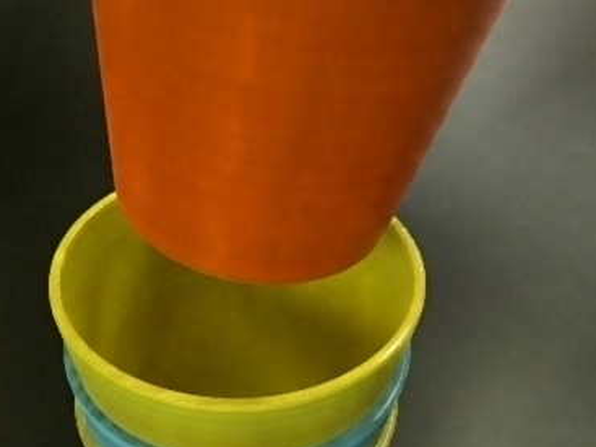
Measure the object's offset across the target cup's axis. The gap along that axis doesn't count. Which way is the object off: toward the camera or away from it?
Away from the camera, 6.1 mm.
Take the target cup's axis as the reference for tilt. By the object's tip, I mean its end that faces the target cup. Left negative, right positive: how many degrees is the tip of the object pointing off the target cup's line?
-8°
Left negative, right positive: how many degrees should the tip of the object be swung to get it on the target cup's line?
8°
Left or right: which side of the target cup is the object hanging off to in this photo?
right
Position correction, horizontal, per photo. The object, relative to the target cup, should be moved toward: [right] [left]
Left
